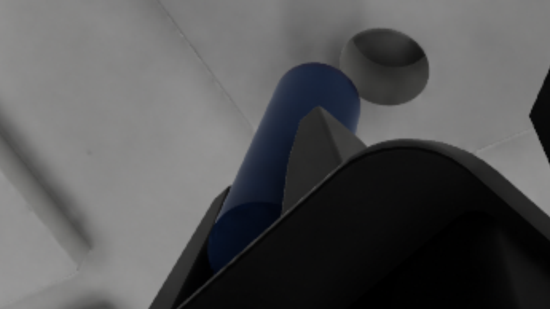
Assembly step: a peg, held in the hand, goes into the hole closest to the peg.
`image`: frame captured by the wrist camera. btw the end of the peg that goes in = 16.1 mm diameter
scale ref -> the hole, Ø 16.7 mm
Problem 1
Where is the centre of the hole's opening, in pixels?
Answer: (383, 67)
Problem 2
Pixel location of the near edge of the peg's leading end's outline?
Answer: (327, 63)
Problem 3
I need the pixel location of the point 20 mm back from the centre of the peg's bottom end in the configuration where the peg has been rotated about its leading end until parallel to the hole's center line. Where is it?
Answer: (296, 172)
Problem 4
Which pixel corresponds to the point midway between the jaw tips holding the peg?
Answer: (289, 177)
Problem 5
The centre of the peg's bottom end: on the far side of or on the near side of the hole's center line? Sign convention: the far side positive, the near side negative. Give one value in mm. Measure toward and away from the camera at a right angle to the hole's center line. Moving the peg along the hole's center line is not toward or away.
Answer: 4.0
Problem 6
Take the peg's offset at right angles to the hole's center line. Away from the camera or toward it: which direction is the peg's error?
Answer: Away from the camera.
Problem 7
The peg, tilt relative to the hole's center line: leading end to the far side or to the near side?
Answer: far side
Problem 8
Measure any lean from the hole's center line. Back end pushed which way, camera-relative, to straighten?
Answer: Away from the camera.
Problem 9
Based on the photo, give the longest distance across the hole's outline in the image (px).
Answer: 89 px
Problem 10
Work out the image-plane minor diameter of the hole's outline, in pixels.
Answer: 75 px
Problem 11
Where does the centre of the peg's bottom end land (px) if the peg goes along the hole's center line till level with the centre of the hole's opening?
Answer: (327, 70)
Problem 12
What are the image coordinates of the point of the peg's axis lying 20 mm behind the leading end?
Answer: (299, 154)
